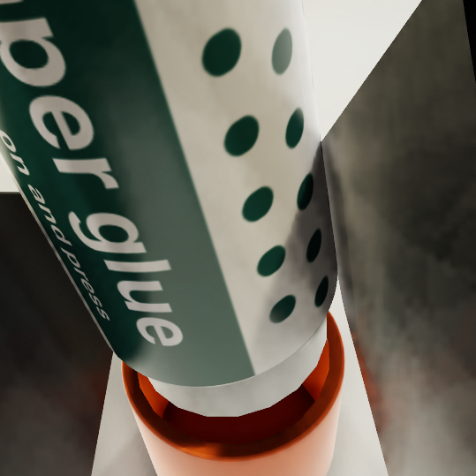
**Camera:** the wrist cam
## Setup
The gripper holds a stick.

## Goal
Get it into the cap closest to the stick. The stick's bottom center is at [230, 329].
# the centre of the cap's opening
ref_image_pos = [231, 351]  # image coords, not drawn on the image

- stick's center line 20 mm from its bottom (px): [193, 221]
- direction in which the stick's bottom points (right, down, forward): [0.22, 0.65, 0.72]
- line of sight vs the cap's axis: 30°
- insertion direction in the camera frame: [0.10, 0.64, 0.77]
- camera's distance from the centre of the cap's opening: 9.4 cm
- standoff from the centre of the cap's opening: 5.3 mm
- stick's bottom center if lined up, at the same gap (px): [228, 329]
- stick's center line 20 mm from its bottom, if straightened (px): [218, 224]
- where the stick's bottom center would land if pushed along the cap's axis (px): [233, 351]
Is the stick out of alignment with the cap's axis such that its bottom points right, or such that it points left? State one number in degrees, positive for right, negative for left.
7
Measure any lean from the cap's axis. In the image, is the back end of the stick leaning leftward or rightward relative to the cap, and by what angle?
Leftward, 7°
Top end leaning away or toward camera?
away
